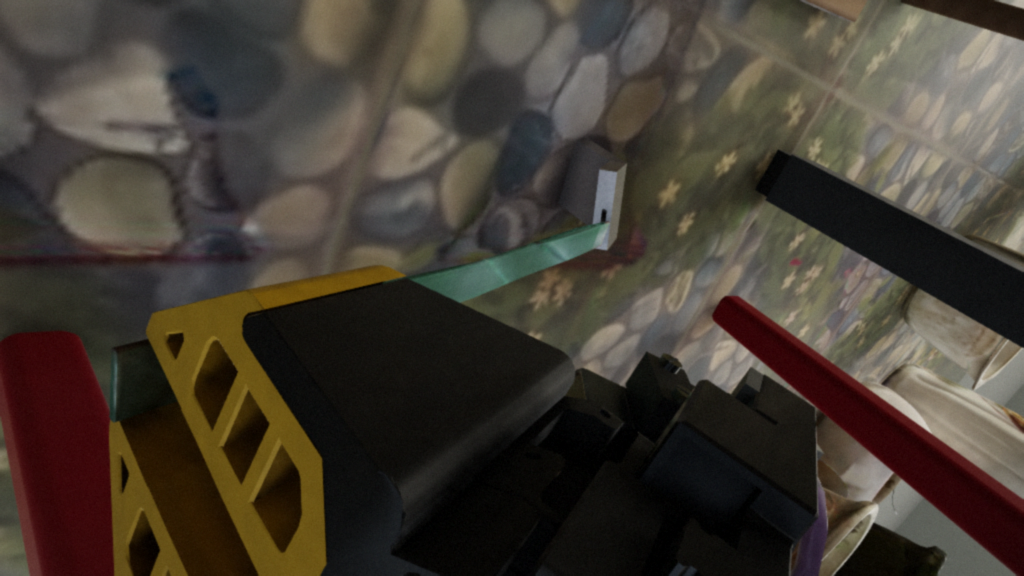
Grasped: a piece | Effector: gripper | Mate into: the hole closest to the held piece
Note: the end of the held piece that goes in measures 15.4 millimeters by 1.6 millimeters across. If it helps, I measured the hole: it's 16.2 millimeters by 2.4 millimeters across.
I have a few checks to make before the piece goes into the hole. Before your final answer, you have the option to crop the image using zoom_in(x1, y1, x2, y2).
zoom_in(550, 180, 650, 280)
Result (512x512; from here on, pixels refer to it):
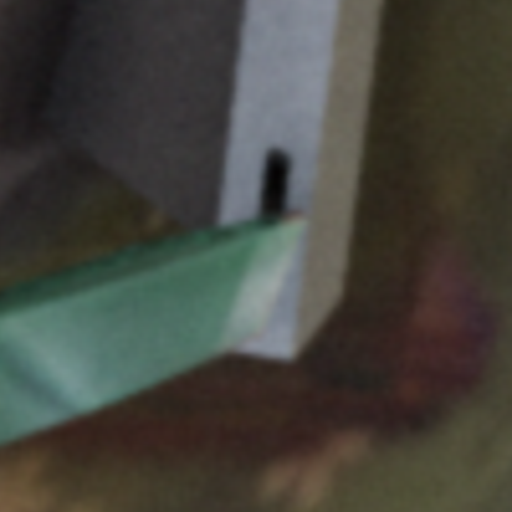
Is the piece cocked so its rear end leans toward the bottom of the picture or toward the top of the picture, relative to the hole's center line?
Up
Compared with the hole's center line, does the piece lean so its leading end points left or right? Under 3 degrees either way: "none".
Right
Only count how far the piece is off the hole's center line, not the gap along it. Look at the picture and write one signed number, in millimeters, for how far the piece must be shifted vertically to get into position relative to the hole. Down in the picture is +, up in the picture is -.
-4.0 mm
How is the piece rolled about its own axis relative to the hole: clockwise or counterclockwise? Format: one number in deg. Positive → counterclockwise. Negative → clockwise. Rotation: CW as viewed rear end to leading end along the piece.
-11.9
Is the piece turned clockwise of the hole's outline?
Yes.
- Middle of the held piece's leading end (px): [278, 274]
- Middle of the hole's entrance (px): [268, 234]
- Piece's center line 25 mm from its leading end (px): [211, 295]
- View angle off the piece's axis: 16.6 degrees
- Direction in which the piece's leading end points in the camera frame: [0.40, -0.16, 0.90]
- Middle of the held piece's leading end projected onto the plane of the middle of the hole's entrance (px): [281, 271]
